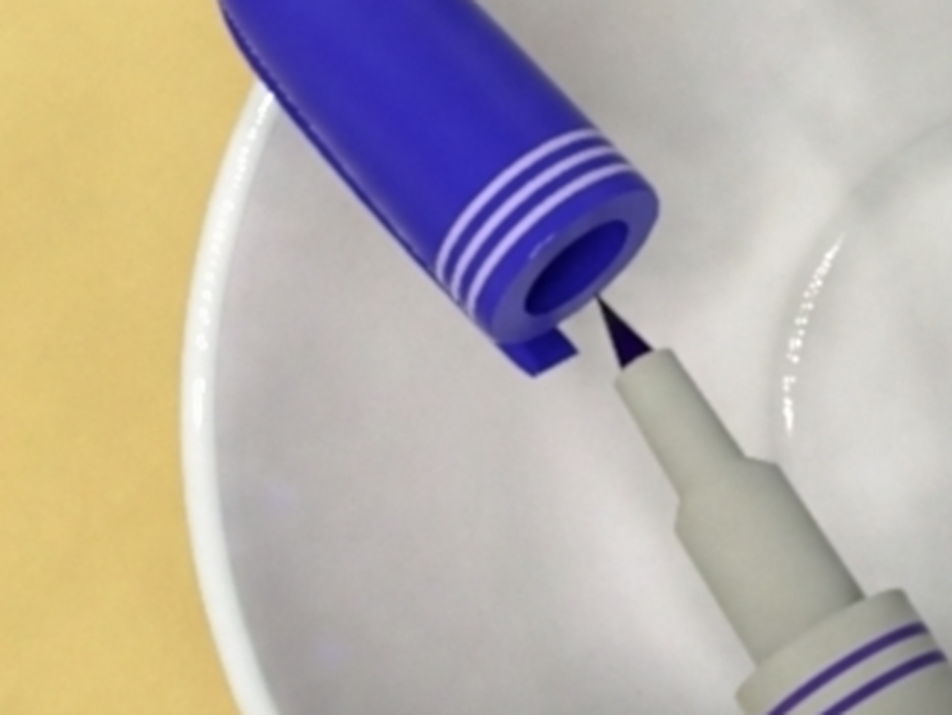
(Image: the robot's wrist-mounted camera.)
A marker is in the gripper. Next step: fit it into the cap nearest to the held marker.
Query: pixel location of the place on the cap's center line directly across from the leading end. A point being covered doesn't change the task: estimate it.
x=590, y=283

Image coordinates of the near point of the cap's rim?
x=560, y=250

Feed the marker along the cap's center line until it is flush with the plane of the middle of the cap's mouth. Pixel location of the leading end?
x=578, y=274

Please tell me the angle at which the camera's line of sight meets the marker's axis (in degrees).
71°

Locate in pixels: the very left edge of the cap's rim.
x=525, y=313

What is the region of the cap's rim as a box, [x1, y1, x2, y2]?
[523, 219, 628, 315]

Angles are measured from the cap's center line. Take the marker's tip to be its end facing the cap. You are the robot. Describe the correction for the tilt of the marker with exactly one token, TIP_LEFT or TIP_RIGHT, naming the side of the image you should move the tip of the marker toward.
TIP_LEFT

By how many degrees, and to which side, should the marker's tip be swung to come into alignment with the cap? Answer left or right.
9 degrees, left

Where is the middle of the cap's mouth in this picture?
x=576, y=267

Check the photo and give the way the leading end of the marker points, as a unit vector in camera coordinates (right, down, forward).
[-0.54, -0.81, 0.22]

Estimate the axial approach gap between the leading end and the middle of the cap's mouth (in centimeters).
0.18 cm

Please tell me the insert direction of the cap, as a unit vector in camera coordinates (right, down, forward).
[-0.66, -0.72, 0.21]

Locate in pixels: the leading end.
x=592, y=289

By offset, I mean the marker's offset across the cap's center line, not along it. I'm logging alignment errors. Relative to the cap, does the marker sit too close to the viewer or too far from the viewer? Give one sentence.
It sits too far from the viewer.

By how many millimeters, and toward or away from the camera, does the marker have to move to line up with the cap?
1.5 mm toward the camera.
